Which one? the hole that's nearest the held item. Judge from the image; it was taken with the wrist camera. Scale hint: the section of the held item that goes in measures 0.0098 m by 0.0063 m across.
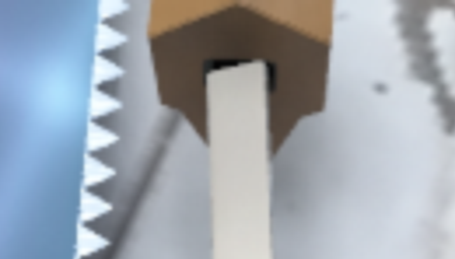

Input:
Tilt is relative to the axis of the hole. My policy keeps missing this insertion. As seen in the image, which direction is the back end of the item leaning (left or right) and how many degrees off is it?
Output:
Right, 7 degrees
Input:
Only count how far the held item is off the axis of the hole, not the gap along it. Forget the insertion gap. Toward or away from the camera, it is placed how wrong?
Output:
Too much toward the camera
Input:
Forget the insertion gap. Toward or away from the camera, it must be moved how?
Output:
Away from the camera
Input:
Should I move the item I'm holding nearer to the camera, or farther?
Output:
I should move it farther.
